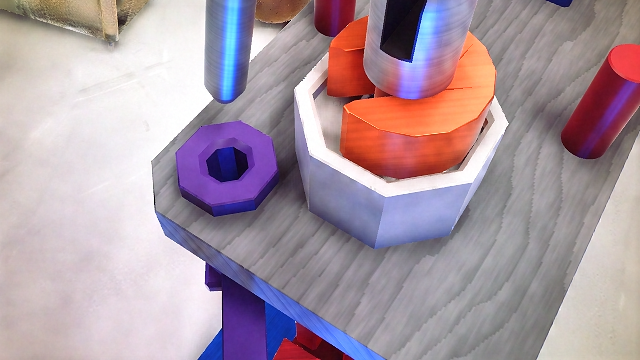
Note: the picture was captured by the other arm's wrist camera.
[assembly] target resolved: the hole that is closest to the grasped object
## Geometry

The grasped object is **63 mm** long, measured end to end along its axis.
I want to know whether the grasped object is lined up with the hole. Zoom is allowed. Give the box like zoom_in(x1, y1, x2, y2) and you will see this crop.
zoom_in(100, 0, 350, 250)
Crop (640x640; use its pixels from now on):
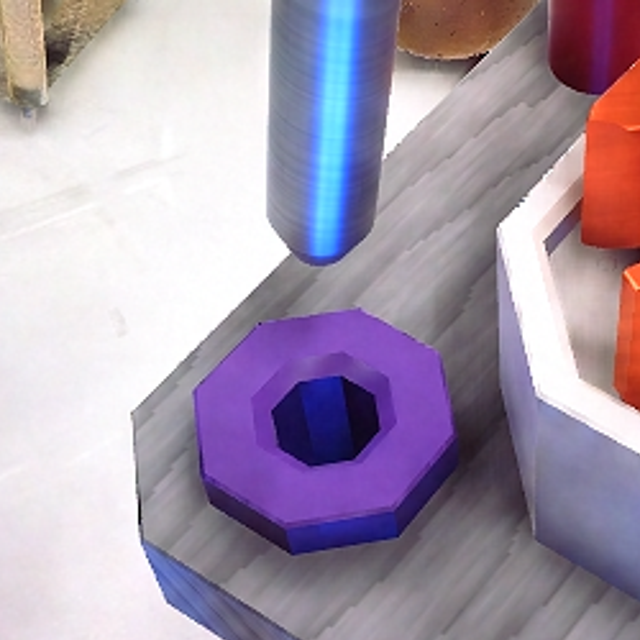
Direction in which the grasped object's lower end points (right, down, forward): [-0.18, 0.51, 0.84]
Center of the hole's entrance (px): [323, 411]
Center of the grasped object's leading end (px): [318, 244]
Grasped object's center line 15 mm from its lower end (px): [330, 79]
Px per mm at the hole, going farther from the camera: 11.5

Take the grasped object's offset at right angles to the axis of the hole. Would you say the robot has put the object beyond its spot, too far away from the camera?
Yes

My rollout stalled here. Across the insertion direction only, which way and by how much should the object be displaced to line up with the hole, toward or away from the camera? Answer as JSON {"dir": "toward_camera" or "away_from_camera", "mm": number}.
{"dir": "toward_camera", "mm": 4.5}
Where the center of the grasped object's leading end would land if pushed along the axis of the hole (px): [338, 357]
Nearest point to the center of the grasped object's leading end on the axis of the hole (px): [301, 300]
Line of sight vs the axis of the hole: 35°
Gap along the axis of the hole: 12.5 mm

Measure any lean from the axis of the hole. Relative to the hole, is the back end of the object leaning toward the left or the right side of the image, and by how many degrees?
Toward the right side, 9 degrees

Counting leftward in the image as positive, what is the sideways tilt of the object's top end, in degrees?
-9°

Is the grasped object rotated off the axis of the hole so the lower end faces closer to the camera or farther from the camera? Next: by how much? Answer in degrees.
Farther, 3°

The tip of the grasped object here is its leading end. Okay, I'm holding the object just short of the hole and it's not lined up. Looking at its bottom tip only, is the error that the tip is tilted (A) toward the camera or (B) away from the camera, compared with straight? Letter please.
B
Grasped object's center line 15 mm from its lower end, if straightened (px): [287, 72]
